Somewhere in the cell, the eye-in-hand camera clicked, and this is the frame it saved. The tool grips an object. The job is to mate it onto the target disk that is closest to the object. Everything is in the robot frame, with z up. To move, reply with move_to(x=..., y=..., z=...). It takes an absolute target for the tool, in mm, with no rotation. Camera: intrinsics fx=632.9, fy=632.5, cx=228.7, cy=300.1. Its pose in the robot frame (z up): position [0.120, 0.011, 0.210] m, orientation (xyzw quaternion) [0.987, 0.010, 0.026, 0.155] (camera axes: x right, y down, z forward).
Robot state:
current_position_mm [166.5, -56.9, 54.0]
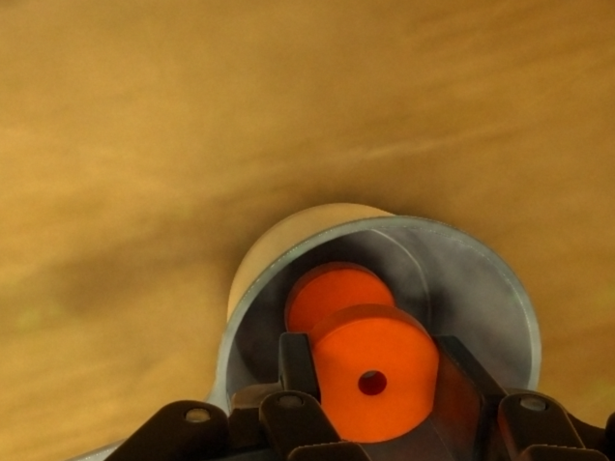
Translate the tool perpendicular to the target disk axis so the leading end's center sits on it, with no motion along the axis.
move_to(x=169.7, y=-59.1, z=54.0)
